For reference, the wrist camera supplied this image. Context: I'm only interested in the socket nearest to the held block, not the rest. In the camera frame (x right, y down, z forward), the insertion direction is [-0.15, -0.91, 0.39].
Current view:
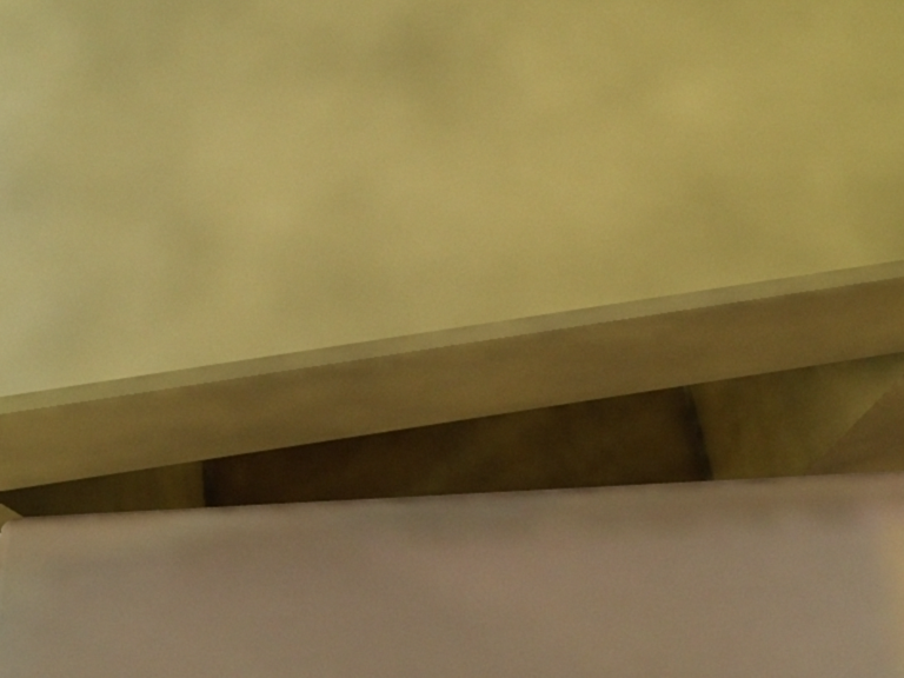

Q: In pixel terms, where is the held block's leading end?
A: (467,579)
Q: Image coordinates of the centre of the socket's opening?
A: (470,529)
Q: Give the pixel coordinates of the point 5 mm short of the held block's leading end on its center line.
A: (470,638)
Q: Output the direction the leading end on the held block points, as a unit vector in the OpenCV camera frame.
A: [-0.05, -0.92, 0.39]
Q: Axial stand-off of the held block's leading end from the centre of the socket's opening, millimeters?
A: 4.7 mm
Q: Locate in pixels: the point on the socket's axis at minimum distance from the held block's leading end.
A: (478,581)
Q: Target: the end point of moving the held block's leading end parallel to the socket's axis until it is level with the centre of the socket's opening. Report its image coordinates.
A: (459,527)
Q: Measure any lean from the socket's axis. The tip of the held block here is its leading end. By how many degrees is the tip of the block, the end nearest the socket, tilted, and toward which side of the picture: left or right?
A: 6° to the right
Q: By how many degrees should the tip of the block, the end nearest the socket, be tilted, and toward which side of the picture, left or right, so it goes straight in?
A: 6° to the left
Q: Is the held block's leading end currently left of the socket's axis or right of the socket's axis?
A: Left
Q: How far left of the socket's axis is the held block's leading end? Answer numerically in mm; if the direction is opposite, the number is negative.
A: 1.0
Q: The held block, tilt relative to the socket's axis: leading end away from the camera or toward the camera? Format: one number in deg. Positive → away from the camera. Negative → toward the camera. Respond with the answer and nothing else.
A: 0
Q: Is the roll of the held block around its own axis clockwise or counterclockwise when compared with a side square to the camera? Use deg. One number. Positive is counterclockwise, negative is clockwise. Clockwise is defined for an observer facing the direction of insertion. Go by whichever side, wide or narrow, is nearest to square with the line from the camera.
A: 0
